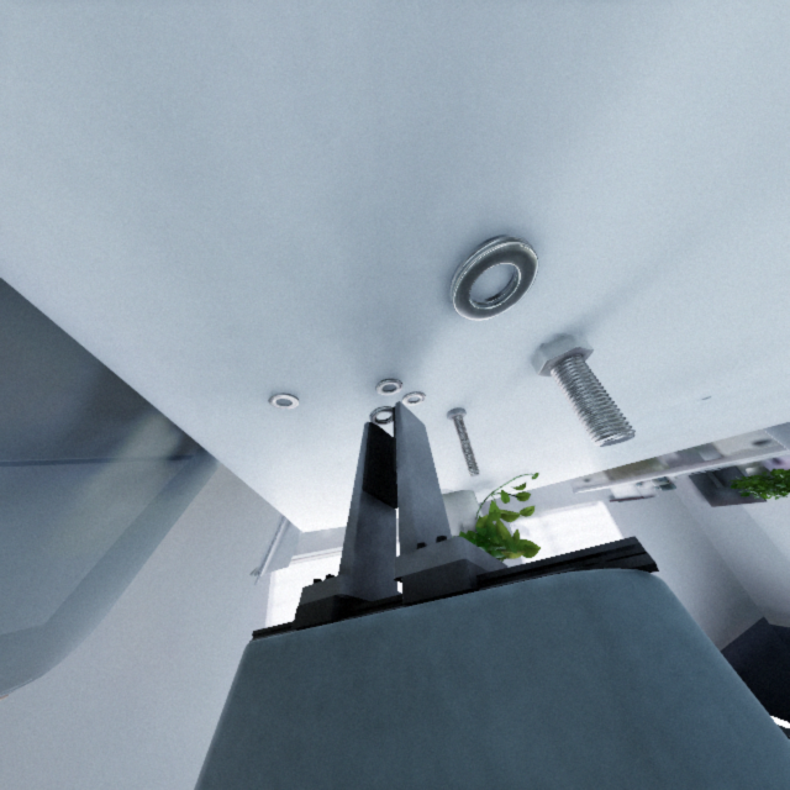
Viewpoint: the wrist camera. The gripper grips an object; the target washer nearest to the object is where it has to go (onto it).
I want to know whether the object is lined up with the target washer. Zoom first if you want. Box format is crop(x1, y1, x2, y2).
crop(290, 340, 420, 470)
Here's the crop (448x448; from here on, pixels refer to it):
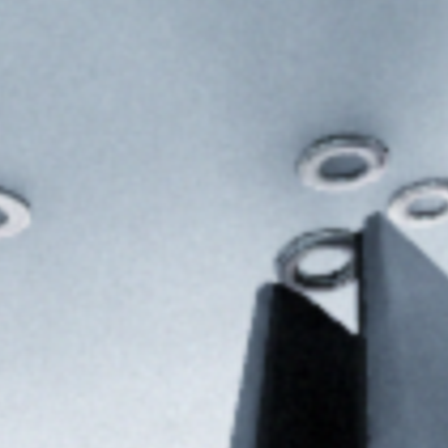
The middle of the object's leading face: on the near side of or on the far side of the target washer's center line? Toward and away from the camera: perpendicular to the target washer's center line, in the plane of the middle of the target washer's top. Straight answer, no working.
Far side
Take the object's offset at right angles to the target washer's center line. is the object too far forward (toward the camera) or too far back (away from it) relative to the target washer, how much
too far back, 4 mm
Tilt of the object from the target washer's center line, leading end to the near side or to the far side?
Far side
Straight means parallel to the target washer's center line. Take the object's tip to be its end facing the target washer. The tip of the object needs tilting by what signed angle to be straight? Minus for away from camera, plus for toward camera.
+10°
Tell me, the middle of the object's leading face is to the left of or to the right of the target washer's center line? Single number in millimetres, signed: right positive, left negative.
-7
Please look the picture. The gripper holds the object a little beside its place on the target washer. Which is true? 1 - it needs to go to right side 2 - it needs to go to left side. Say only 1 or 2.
1
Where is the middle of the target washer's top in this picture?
(343, 167)
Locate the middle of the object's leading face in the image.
(323, 258)
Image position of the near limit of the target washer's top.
(340, 141)
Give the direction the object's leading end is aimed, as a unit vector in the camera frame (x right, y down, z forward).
[-0.18, -0.74, 0.65]
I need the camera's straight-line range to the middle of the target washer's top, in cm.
16.5 cm
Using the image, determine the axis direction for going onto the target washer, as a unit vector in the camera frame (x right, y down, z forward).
[-0.14, -0.85, 0.51]
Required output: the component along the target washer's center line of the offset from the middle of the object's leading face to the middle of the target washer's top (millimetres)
18 mm
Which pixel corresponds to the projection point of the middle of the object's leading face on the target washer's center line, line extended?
(355, 245)
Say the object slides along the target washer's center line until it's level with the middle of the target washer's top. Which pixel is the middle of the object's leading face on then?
(312, 181)
